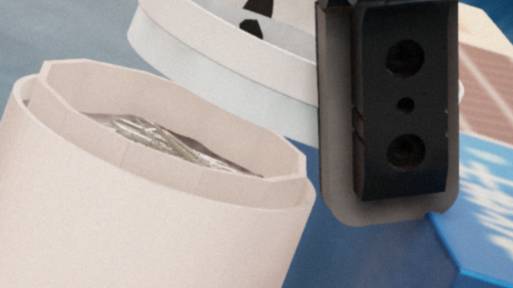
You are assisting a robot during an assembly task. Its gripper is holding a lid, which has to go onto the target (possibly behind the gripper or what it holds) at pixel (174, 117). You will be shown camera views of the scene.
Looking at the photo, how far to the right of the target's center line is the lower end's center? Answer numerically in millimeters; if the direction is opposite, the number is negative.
15
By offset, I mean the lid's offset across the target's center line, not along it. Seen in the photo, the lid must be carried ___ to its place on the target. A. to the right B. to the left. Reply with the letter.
B
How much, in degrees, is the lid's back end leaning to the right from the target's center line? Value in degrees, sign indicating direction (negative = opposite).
2
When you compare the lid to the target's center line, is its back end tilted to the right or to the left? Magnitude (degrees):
2 degrees right
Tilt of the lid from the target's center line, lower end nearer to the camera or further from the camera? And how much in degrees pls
1 degree nearer
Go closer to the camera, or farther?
Closer.
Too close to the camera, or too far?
Too far.
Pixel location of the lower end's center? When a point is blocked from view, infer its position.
(278, 93)
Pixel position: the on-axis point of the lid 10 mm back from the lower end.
(300, 42)
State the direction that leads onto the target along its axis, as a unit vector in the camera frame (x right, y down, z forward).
[-0.34, 0.90, 0.26]
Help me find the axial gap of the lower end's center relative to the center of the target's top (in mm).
10
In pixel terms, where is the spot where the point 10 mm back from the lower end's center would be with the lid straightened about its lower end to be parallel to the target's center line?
(299, 41)
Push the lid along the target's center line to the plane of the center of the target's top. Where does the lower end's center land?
(259, 143)
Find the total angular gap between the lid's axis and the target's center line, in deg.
2
